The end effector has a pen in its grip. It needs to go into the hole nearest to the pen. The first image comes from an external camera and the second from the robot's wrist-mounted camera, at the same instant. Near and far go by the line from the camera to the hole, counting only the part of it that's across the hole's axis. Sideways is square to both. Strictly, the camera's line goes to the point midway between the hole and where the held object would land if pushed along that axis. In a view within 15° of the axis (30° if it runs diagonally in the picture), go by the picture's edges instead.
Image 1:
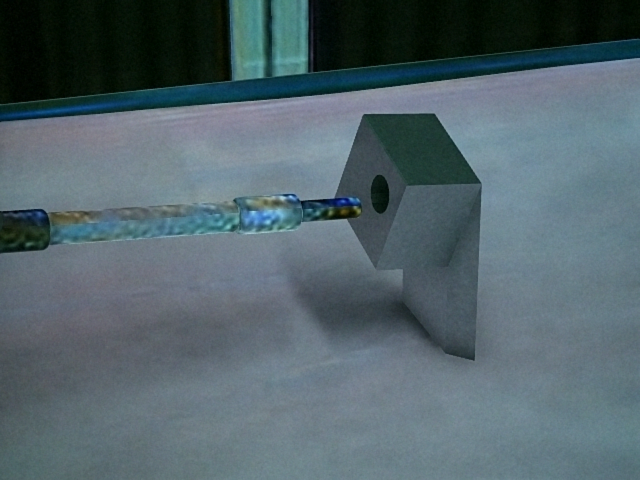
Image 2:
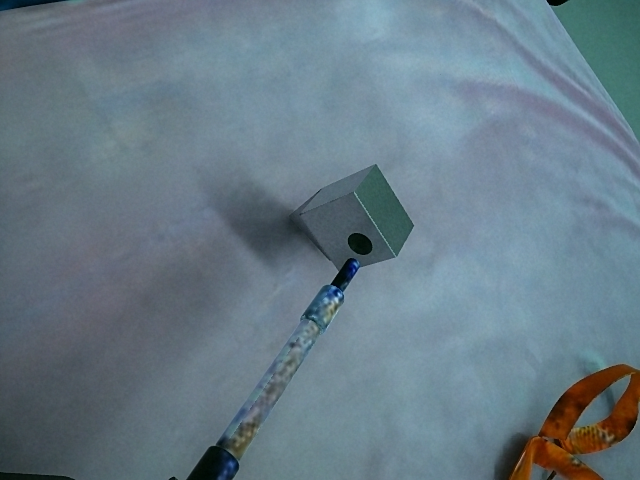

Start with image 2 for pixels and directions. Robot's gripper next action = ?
Move the pen 2.2 mm left and 3.2 mm towards the camera. Then slide it straight in.
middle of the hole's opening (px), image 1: (379, 194)
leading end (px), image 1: (358, 207)
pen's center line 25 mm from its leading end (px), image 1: (276, 213)
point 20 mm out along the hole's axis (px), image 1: (316, 196)
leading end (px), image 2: (354, 262)
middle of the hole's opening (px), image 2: (359, 244)
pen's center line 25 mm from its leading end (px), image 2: (326, 303)
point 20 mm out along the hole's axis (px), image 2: (340, 273)
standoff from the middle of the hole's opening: 7.8 mm
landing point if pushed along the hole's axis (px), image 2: (361, 251)
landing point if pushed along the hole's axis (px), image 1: (382, 206)

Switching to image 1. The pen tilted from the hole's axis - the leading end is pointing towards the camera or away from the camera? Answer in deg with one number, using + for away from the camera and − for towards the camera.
-1
